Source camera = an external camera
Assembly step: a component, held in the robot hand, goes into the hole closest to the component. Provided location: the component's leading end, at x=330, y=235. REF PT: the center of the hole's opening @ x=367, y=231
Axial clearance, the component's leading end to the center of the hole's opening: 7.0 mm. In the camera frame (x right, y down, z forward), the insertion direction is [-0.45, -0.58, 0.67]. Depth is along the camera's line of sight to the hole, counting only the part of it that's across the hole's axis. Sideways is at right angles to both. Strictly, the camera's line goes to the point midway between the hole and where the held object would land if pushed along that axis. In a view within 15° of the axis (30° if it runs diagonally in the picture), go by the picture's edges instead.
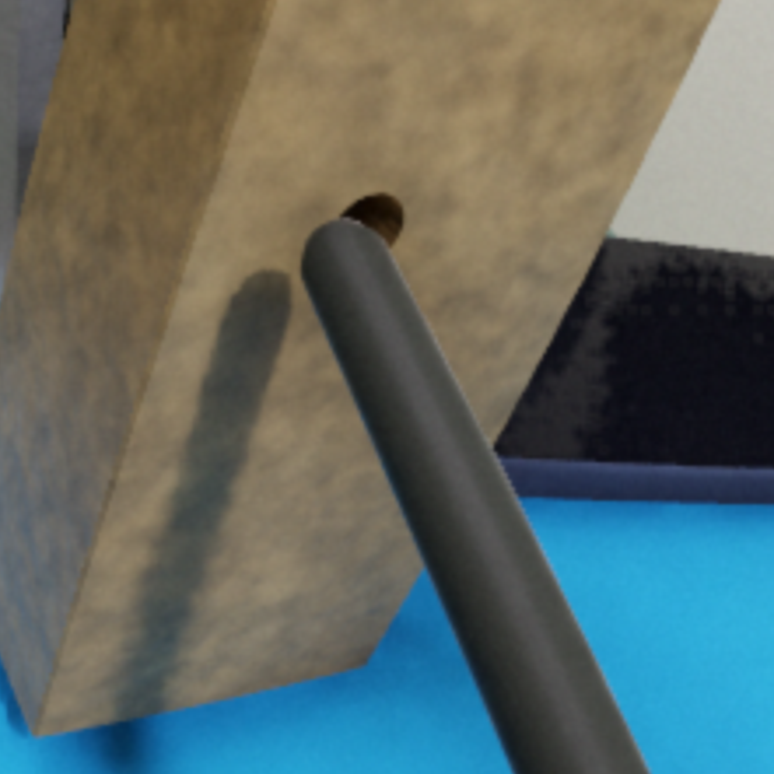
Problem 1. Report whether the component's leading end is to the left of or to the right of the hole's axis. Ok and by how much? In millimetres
left, 2.2 mm

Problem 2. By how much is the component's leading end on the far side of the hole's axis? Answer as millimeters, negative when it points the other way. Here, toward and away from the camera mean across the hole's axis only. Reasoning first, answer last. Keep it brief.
Leading end at x=330, y=235, hole at x=367, y=231
Gap along the axis ≈ 7.0 mm
Pushed straight in, it lands at x=285, y=185
Its miss has a component of 89.5 px nearer to the camera
Scale that way ≈ 8.91 px/mm
Offset = 89.5 / 8.91 = 10.0 mm
=> -10.0

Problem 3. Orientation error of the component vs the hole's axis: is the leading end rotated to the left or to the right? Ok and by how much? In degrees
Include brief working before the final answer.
Leading end at x=330, y=235
30 mm back along its center line: x=500, y=595
If it were straight, that would be at x=597, y=533
The difference has a component of 112.9 px to the left
At about 18.29 px/mm, that's 112.9 / 18.29 = 6.2 mm
Its tail end leans asin(6.2 / 30) = 12° that way, so its leading end points to the right
=> right, 12°

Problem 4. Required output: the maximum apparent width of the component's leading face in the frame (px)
73 px

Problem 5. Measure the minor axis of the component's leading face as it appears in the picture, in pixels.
51 px

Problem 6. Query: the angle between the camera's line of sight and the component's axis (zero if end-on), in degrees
46°

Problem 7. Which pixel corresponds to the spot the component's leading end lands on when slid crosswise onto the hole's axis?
x=413, y=279
